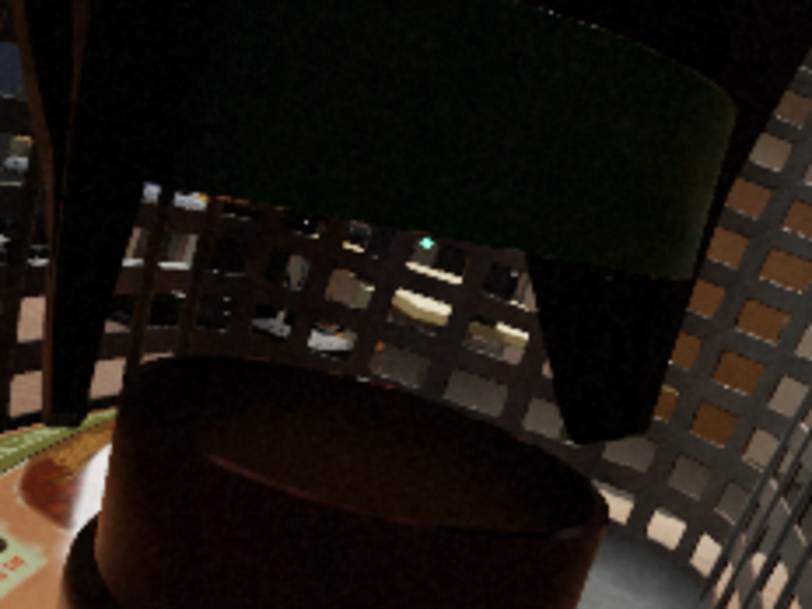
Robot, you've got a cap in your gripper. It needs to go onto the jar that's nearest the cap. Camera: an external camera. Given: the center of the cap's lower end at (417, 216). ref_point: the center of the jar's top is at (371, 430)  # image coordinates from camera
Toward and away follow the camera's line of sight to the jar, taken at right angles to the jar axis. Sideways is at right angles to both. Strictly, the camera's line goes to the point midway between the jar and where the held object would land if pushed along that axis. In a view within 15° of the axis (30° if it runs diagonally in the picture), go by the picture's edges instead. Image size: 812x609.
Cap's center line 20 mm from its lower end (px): (464, 51)
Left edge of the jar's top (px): (134, 364)
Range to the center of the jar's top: 10.4 cm
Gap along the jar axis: 24.3 mm
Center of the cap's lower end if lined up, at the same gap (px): (441, 224)
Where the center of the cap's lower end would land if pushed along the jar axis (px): (351, 412)

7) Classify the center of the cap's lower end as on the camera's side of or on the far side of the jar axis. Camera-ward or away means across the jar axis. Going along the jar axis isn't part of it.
Far side

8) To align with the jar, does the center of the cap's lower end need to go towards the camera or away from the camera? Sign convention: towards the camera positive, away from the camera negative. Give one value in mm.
5.9

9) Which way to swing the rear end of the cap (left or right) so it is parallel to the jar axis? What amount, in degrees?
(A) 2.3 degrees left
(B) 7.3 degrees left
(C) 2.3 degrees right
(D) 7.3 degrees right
D

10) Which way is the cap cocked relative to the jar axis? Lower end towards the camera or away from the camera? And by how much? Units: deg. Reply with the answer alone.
Away, 2.8 degrees

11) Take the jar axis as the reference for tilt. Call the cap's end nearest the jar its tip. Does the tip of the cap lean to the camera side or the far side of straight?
It leans to the far side, by 2.8°.
